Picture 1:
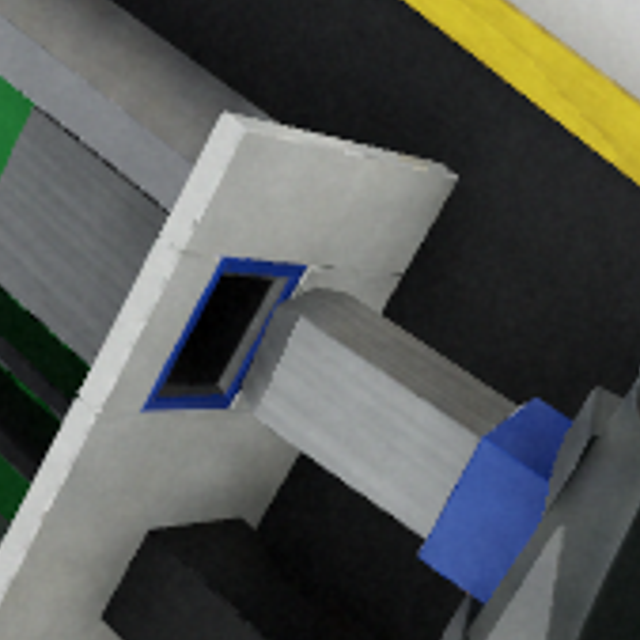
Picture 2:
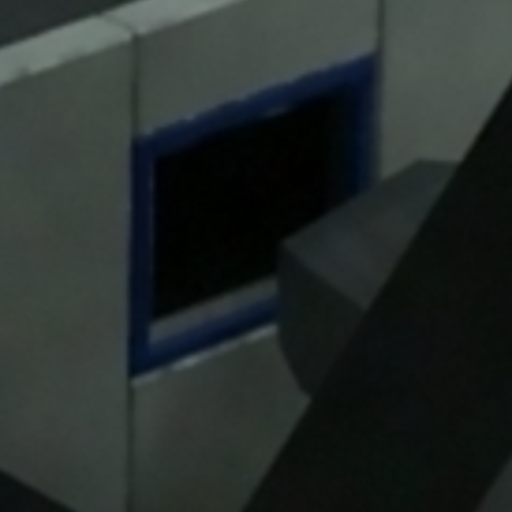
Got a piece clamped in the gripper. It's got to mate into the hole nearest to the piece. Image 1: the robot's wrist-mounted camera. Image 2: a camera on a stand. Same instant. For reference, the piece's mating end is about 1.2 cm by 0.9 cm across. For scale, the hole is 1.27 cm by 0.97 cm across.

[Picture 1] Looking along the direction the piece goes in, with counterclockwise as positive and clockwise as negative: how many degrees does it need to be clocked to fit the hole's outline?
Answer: -12°

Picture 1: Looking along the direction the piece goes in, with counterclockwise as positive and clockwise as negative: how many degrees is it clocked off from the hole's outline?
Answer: 12°

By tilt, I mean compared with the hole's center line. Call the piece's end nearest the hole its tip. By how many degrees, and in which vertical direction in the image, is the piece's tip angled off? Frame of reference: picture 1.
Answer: 5° down

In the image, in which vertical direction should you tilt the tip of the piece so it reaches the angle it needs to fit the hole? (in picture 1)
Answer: Up

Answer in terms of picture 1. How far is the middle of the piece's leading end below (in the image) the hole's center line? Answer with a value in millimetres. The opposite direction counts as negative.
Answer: -3.1

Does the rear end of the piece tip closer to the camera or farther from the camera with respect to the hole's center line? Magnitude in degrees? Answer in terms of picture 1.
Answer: Farther, 10°

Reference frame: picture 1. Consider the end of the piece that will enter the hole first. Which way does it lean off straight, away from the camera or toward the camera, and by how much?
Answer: Toward the camera, 10°
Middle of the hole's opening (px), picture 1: [226, 338]
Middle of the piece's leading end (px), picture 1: [276, 338]
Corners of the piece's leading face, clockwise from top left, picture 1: [274, 299], [318, 280], [277, 373], [233, 396]
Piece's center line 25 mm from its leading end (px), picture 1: [494, 487]
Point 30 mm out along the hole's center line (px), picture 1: [456, 531]
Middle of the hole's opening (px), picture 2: [255, 215]
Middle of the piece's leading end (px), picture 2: [347, 248]
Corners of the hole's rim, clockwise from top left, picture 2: [159, 160], [353, 88], [348, 269], [156, 343]
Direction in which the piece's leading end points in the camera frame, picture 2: [-0.65, -0.51, 0.57]
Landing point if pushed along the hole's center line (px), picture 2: [294, 222]
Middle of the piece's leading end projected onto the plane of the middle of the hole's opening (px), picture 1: [247, 314]

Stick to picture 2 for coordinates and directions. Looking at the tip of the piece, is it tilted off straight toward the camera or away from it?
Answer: Toward

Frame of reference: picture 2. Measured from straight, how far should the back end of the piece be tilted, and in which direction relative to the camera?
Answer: 7°, toward the camera

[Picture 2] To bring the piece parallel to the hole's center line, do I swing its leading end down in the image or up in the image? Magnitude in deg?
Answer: Down, 8°

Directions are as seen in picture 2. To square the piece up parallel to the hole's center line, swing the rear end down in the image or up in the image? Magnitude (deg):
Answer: Up, 8°

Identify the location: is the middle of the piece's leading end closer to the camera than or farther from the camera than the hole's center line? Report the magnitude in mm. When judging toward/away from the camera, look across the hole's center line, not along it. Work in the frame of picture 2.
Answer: Farther, 3.0 mm

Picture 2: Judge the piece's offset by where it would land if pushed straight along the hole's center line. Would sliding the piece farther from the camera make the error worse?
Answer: Yes
